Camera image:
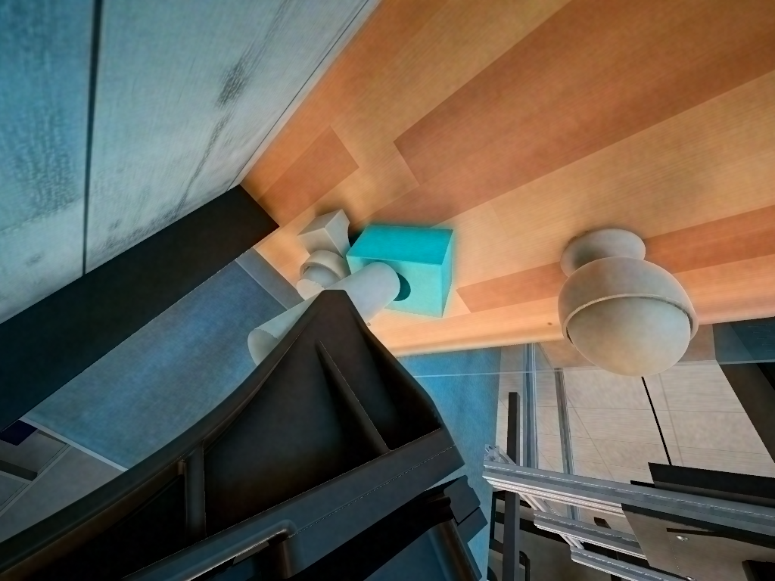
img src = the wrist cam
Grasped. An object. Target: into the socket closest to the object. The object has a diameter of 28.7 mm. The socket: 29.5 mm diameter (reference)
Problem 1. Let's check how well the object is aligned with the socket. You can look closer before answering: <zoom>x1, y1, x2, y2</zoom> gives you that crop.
<zoom>320, 200, 460, 340</zoom>
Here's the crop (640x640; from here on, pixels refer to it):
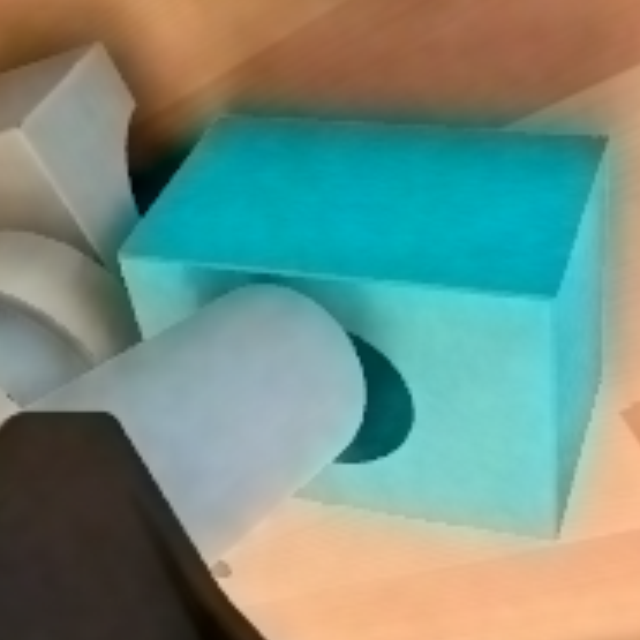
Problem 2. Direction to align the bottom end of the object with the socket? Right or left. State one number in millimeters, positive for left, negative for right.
-6.9
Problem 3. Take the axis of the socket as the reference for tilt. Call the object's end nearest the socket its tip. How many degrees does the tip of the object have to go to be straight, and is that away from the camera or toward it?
14°, toward the camera
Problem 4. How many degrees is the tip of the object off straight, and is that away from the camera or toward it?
14°, away from the camera
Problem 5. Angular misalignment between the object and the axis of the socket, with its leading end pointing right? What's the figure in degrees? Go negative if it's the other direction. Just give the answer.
16
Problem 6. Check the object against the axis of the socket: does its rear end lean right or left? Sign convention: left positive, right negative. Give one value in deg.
16
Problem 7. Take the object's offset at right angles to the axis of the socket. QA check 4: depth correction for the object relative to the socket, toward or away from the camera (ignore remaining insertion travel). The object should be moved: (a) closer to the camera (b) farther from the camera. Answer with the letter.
b
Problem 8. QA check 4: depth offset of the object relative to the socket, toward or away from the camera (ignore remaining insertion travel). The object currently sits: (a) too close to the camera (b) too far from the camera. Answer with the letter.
a
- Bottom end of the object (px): [279, 377]
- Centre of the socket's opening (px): [321, 395]
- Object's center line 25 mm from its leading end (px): [183, 445]
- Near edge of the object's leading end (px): [321, 305]
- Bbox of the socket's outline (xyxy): [232, 320, 414, 463]
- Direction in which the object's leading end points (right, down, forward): [0.48, -0.38, 0.79]
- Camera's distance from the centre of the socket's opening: 18.5 cm
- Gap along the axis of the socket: 5.1 mm
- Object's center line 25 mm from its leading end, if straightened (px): [213, 499]
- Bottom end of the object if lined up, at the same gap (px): [310, 417]
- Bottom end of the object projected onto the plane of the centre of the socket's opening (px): [291, 354]
